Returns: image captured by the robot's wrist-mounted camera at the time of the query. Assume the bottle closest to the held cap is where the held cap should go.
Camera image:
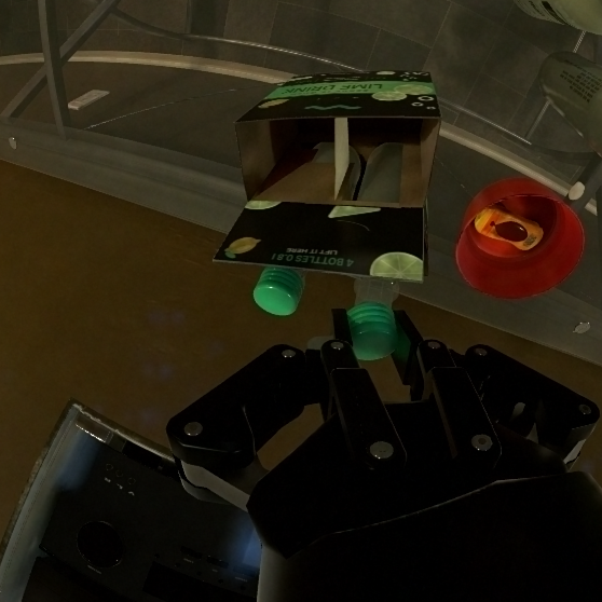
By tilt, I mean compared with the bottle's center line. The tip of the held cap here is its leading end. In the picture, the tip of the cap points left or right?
left

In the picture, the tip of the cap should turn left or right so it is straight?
right

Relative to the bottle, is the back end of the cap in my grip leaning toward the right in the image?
Yes

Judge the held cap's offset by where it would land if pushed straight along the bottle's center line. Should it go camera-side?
No.

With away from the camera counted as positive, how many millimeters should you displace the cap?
4 mm

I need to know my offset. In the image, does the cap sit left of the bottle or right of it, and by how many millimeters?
Left of it, 1 mm

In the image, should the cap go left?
No

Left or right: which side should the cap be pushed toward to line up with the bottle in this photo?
right

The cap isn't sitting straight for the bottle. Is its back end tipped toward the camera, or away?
Toward

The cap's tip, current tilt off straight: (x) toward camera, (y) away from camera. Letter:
y

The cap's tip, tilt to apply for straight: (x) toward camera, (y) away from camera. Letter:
x
